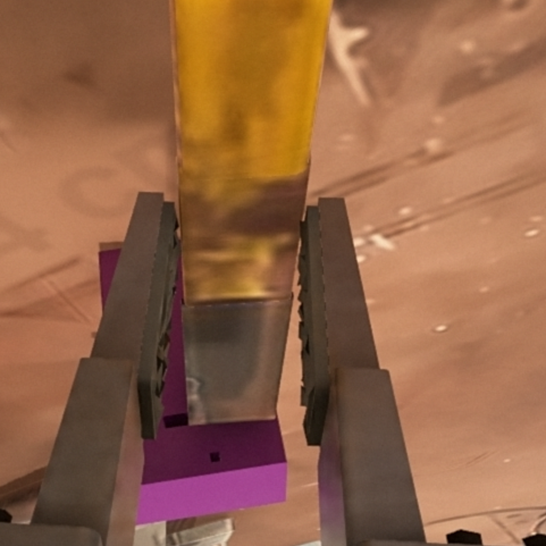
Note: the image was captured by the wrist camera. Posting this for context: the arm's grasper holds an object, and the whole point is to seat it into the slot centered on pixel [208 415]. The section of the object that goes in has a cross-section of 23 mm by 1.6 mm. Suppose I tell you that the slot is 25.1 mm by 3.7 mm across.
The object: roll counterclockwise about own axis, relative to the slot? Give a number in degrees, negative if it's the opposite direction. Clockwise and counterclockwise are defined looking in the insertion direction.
-3.6
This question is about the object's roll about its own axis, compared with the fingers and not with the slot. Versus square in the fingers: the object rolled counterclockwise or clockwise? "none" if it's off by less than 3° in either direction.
Counterclockwise
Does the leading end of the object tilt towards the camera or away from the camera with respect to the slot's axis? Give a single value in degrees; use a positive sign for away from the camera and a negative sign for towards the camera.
1.4
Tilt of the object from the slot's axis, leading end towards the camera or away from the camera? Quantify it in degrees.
Away, 1.4°
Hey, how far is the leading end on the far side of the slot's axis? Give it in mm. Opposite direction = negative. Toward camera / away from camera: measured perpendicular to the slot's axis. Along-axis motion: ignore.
-3.8
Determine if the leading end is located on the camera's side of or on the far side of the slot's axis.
Camera's side
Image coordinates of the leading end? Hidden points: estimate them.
[231, 419]
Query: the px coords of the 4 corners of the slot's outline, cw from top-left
[162, 416], [253, 402], [255, 414], [163, 428]
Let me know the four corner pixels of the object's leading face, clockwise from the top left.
[189, 419], [273, 413], [274, 419], [189, 425]
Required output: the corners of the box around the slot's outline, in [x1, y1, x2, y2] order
[162, 402, 255, 428]
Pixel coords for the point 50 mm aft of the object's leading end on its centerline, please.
[236, 327]
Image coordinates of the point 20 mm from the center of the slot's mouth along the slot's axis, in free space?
[204, 382]
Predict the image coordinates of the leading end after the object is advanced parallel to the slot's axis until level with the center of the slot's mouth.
[232, 425]
